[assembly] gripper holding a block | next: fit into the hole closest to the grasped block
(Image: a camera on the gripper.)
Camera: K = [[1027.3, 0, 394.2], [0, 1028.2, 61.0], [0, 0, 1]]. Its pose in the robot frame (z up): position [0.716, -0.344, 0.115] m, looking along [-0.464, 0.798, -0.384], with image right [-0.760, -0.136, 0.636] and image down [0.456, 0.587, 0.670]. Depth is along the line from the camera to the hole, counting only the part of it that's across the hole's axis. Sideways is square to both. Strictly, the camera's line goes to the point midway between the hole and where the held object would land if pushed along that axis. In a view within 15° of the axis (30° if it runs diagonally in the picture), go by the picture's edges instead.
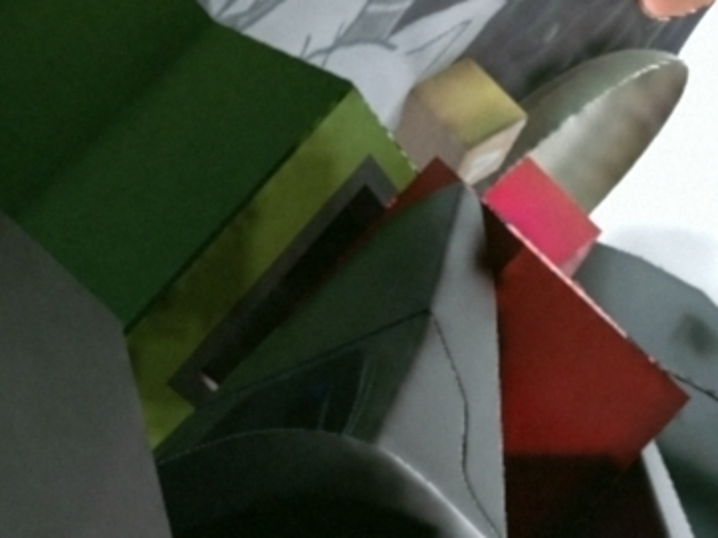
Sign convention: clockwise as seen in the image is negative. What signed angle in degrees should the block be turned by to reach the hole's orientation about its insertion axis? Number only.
-7.4

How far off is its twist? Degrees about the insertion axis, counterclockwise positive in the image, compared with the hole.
+7.4

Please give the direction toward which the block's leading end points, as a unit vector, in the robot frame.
[-0.33, 0.65, -0.69]

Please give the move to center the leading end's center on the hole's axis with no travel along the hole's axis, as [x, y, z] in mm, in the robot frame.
[9.8, 3.9, 2.6]

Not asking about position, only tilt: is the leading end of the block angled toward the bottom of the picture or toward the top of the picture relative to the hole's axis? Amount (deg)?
up, 12.6°

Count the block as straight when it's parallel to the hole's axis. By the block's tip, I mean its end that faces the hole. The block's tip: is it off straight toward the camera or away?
Away, by 19.0°.

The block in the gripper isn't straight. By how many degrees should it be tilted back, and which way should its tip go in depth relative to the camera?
19.0°, tip toward the camera

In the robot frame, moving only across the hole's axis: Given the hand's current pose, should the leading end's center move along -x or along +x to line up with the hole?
+x

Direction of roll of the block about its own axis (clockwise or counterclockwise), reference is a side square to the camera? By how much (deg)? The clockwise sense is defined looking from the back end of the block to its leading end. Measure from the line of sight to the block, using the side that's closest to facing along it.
counterclockwise, 12.5°

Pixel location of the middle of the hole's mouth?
(344, 339)

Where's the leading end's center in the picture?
(433, 303)

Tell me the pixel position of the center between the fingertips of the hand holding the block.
(499, 290)

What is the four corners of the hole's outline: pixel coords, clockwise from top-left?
(365, 182), (464, 309), (324, 485), (196, 375)

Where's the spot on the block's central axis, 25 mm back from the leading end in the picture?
(503, 403)

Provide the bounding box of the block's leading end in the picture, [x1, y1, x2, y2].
[278, 154, 576, 441]

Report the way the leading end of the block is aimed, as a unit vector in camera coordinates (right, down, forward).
[-0.28, -0.23, 0.93]

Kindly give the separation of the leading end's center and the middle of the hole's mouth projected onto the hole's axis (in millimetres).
9.6 mm

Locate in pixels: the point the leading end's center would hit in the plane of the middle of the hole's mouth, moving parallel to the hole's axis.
(389, 274)

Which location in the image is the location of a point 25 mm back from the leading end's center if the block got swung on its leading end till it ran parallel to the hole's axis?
(572, 393)
